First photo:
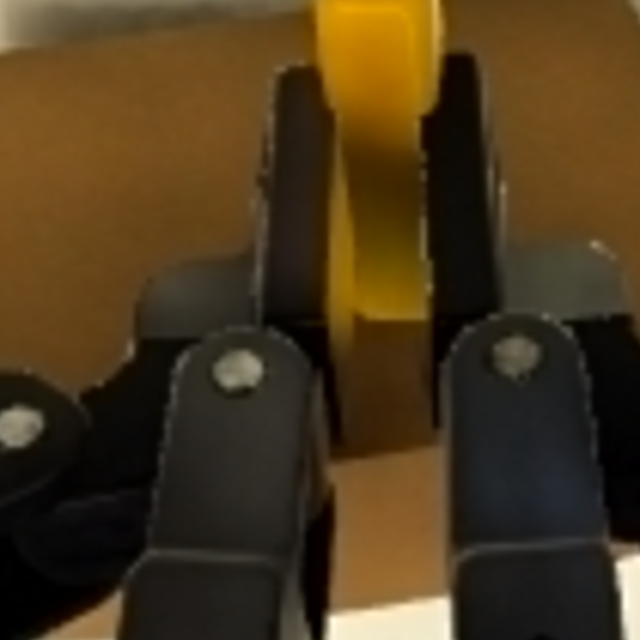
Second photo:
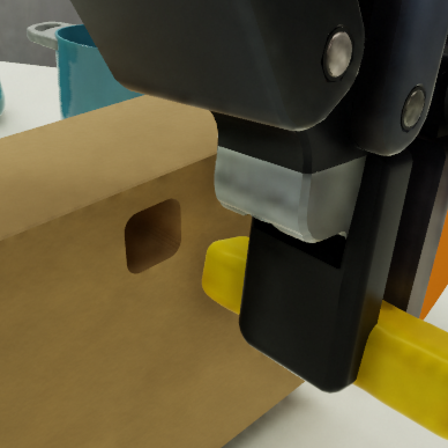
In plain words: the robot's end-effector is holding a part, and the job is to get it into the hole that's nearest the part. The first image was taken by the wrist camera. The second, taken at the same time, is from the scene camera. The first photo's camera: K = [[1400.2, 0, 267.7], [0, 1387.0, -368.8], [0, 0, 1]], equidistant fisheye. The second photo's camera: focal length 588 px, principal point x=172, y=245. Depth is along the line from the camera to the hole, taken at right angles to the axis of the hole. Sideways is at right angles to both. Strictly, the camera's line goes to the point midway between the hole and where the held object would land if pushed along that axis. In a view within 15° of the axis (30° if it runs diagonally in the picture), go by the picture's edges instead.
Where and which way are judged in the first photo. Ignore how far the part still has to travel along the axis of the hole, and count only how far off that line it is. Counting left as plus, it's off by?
8.4 mm
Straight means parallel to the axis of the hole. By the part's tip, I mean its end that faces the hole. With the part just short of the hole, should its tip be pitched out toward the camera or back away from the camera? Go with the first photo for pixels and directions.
Out toward the camera
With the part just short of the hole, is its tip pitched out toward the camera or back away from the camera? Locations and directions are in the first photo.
Back away from the camera
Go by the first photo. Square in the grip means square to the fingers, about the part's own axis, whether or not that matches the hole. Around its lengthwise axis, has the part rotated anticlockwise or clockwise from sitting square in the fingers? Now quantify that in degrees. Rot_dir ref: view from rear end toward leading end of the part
5 deg clockwise
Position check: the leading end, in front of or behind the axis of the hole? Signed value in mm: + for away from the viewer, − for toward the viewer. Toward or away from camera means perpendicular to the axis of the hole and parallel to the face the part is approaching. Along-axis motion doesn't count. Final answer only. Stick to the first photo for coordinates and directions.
3.5
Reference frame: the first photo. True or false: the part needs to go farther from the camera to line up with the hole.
False
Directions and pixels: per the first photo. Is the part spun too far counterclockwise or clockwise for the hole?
Clockwise
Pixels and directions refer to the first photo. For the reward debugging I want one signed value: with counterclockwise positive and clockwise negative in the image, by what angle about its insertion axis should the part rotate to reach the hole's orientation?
14°
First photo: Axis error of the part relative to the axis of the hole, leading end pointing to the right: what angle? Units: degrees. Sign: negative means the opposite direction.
-1
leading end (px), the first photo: x=401, y=292
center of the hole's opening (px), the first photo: x=476, y=358
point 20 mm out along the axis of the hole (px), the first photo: x=469, y=255
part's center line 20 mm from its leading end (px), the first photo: x=392, y=184
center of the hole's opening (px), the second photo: x=154, y=236
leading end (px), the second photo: x=219, y=261
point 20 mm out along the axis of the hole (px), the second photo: x=225, y=279
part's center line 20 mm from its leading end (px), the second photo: x=298, y=304
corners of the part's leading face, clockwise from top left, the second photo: x=203, y=239, x=242, y=232, x=233, y=281, x=195, y=291
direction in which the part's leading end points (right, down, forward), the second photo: [-0.64, -0.36, 0.68]
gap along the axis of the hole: 10.5 mm
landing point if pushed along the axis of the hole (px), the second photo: x=184, y=240
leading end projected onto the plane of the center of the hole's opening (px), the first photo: x=407, y=344
